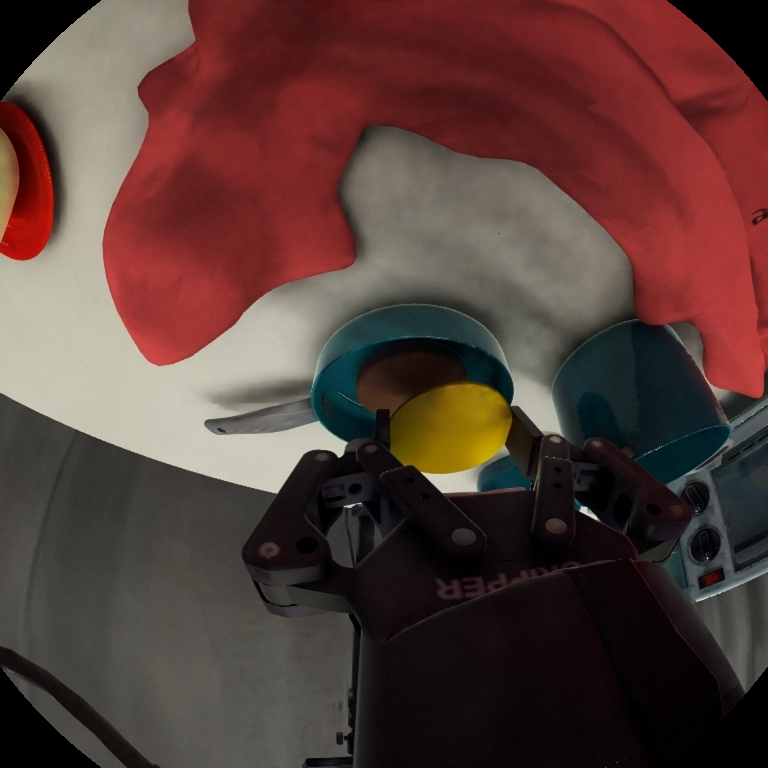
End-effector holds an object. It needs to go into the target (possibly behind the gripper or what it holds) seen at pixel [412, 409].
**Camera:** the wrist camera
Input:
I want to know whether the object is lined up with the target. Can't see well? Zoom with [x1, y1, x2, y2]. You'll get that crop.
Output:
[240, 140, 700, 600]
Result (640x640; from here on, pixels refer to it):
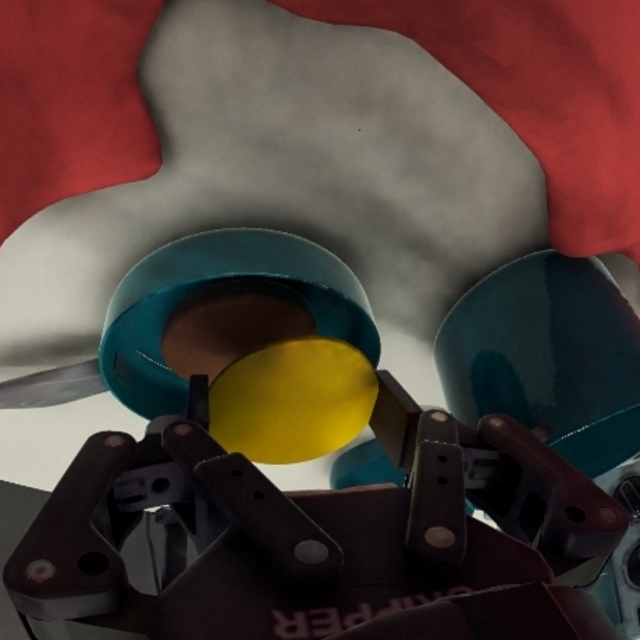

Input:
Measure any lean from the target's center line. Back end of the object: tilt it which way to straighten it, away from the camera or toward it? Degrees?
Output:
Away from the camera, 14.7°

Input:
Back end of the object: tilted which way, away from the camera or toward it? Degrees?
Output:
Toward the camera, 14.7°

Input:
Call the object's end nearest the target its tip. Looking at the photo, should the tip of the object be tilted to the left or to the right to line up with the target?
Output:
To the right.

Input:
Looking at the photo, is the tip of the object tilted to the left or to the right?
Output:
To the left.

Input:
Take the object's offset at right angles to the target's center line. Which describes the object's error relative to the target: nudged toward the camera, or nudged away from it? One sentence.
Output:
It's nudged toward the camera.

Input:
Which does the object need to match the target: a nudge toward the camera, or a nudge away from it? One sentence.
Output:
It needs a nudge away from the camera.

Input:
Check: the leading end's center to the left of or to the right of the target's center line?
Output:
Right

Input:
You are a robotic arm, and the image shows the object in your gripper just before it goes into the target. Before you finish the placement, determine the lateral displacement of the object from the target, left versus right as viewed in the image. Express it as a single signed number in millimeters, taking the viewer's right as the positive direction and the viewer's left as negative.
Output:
+18.7 mm

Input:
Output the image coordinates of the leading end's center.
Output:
[292, 406]

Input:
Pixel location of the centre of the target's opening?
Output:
[240, 374]

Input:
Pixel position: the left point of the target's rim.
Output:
[108, 386]

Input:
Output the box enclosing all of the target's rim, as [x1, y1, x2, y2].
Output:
[103, 276, 376, 434]

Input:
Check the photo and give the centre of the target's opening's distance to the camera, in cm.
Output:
18.2 cm

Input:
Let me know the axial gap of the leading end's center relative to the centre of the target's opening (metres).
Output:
0.0184 m

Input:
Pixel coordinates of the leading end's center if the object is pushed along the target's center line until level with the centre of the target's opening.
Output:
[287, 364]
